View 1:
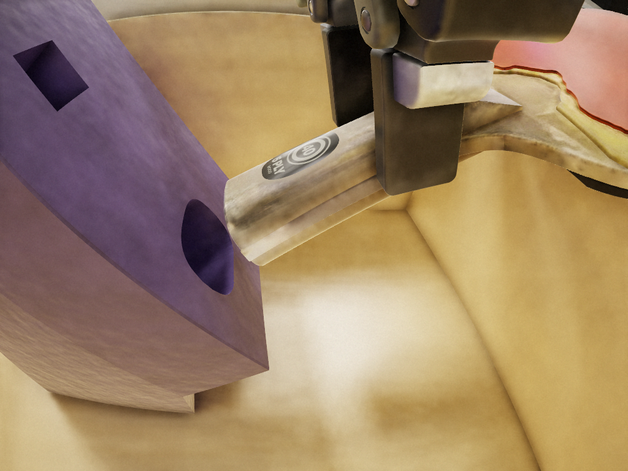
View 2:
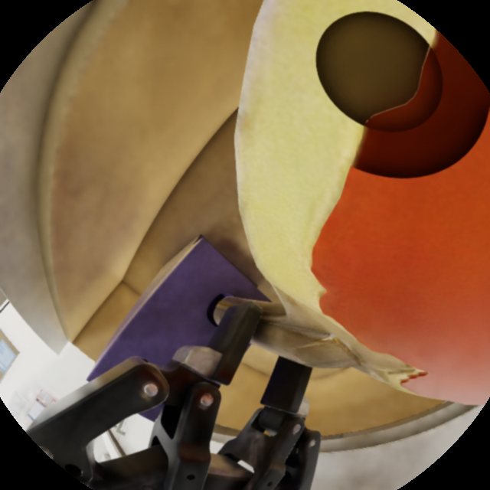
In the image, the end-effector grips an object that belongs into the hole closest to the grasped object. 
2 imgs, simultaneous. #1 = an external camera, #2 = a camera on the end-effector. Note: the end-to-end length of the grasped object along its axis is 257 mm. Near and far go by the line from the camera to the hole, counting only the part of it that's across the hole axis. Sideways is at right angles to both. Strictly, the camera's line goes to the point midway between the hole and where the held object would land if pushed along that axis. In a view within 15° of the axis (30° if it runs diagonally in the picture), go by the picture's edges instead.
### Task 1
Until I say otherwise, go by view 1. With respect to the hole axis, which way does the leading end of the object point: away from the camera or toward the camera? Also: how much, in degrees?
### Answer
toward, 1 degree
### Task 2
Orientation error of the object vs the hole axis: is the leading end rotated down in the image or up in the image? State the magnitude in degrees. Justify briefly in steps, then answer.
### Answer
Leading end at [241, 223]
50 mm back along its center line: [375, 156]
If it were straight, that would be at [374, 153]
The difference has a component of 3.3 px down in the image
At about 3.11 px/mm, that's 3.3 / 3.11 = 1.1 mm
Its rear end leans asin(1.1 / 50) = 1° that way, so its leading end points up in the image
Answer: up, 1 degree
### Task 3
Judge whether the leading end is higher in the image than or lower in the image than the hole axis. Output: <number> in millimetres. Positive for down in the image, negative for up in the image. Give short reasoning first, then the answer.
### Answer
Leading end at [241, 223], hole at [210, 244]
Gap along the axis ≈ 13.8 mm
Pushed straight in, it lands at [209, 240]
Its miss has a component of 3.7 px up in the image
Scale that way ≈ 2.81 px/mm
Offset = 3.7 / 2.81 = 1.3 mm
Answer: -1.3
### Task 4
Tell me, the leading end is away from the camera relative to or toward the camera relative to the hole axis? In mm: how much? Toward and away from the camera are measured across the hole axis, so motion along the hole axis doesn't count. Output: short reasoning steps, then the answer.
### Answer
View 1: leading end at [241, 223], hole at [210, 244]
View 2: leading end at [233, 316], hole at [228, 314]
Let g be the gap along the axis, d the offset away from view 1's camera, and s the offset downward in view 1
s ≈ -1.3 mm
In view 1 it looks 12.8 mm out along the axis: 0.89 g + 0.46 d = 12.8
In view 2 it looks 4.1 mm out along the axis: 0.41 g - 0.6 d + 0.69 s = 4.1
Solving: g = 13.8 mm, d = 1.1 mm
Answer: away, 1.1 mm
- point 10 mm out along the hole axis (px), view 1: [232, 232]
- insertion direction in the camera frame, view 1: [-0.88, 0.44, 0.18]
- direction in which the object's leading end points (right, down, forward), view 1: [-0.89, 0.42, 0.16]
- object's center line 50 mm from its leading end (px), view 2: [272, 328]
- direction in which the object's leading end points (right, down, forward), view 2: [-0.46, 0.18, 0.87]
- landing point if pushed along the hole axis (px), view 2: [226, 314]
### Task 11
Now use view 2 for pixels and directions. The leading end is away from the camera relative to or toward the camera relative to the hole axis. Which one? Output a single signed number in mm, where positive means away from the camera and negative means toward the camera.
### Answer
-1.7
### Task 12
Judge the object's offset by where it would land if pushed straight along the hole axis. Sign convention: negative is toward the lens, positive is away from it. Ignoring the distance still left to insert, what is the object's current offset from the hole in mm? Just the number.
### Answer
-1.7
